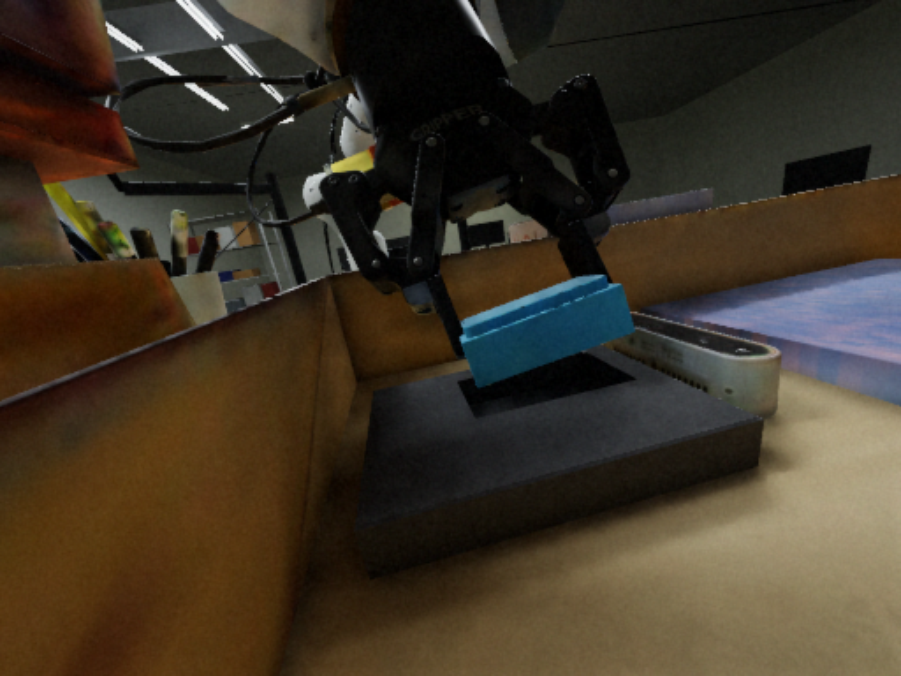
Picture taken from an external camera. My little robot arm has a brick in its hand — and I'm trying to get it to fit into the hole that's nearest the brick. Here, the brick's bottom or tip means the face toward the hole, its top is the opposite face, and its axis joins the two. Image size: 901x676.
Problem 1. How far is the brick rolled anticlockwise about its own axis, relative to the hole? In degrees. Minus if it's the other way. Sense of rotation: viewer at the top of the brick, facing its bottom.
-8
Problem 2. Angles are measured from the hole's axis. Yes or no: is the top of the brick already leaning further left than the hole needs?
yes
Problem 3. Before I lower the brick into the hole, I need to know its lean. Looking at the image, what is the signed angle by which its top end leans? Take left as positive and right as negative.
12°
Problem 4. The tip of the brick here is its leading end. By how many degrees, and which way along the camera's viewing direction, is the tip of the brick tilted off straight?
4° toward the camera
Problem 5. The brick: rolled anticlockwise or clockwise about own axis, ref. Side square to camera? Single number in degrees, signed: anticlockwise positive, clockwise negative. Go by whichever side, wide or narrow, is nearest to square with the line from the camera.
12
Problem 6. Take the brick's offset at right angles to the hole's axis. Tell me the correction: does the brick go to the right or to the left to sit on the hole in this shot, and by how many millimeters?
To the left, 3 millimeters
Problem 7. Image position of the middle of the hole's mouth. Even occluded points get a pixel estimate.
(538, 380)
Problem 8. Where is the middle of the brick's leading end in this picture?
(543, 351)
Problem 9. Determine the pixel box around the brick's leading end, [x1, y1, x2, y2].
[472, 321, 636, 388]
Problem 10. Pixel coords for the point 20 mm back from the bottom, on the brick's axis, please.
(529, 308)
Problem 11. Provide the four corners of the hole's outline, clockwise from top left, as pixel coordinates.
(456, 381), (586, 352), (637, 379), (475, 418)
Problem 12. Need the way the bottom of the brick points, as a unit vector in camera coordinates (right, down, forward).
[0.35, 0.92, 0.16]
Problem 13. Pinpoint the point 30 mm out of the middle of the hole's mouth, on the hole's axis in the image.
(533, 315)
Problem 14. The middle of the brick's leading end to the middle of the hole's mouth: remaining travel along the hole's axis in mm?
13 mm
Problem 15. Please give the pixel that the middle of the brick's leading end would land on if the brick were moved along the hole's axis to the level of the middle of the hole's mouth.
(546, 380)
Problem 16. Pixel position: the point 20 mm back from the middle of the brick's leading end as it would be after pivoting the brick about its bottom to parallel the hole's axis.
(540, 307)
